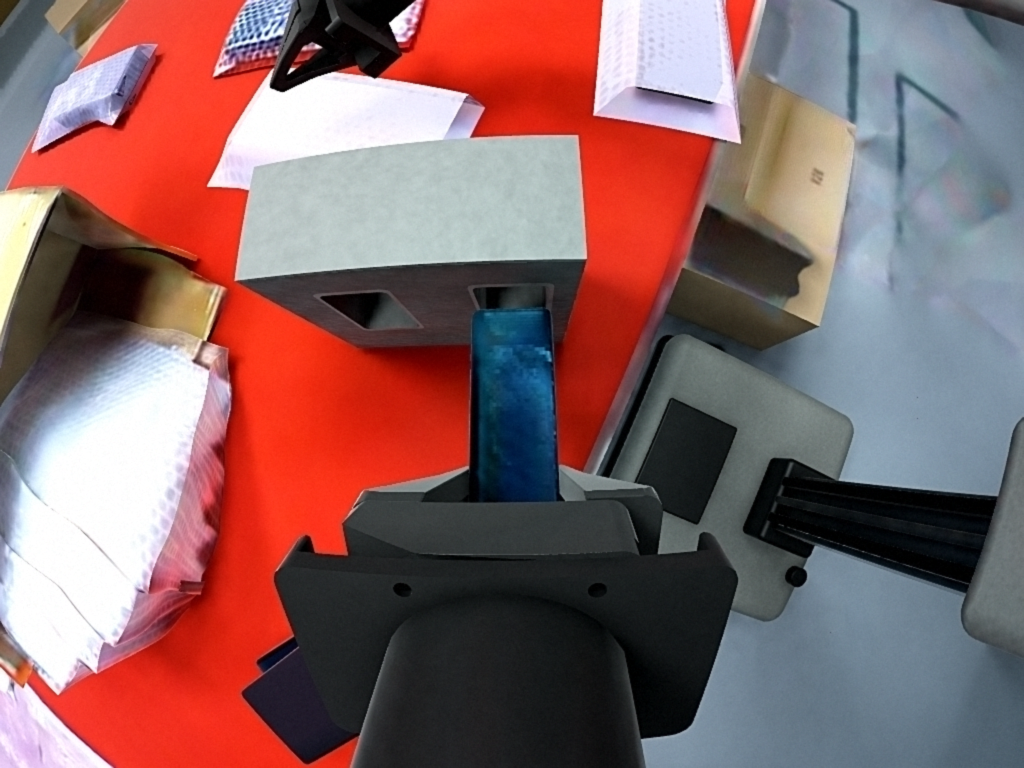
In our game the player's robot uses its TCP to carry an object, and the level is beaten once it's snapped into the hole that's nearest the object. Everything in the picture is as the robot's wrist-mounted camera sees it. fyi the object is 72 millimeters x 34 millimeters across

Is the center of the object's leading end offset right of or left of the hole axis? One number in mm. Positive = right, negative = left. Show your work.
Leading end at (514, 342), hole at (513, 308)
Gap along the axis ≈ 20.6 mm
Pushed straight in, it lands at (514, 301)
Its miss has a component of 0.2 px right
Scale that way ≈ 1.98 px/mm
Offset = 0.2 / 1.98 = 0.1 mm
So: +0.1
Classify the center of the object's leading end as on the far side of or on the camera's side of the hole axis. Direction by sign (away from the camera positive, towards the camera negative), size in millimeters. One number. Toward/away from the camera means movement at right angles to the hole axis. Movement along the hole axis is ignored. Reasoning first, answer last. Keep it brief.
Leading end at (514, 342), hole at (513, 308)
Gap along the axis ≈ 20.6 mm
Pushed straight in, it lands at (514, 301)
Its miss has a component of 6.8 px towards the camera
Scale that way ≈ 0.53 px/mm
Offset = 6.8 / 0.53 = 12.8 mm
So: -12.8
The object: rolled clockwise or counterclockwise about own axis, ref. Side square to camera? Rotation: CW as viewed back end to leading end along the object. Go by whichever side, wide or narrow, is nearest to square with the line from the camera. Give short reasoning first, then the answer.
Across its leading end, its midline runs from (481, 343) to (547, 341)
Square to the camera, that would run from (481, 342) to (547, 341)
So it's rolled about 2° counterclockwise
So: counterclockwise
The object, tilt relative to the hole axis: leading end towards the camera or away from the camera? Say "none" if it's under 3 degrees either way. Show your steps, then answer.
If it were straight, the object would be seen about 79° from end-on
It's seen about 64° from end-on
Its back end leans 79 - 64 = 15° towards the camera, so its leading end points away from the camera
So: away
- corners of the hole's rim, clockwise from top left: (471, 287), (549, 285), (546, 323), (486, 325)
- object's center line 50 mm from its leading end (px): (516, 442)
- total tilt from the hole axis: 15 degrees
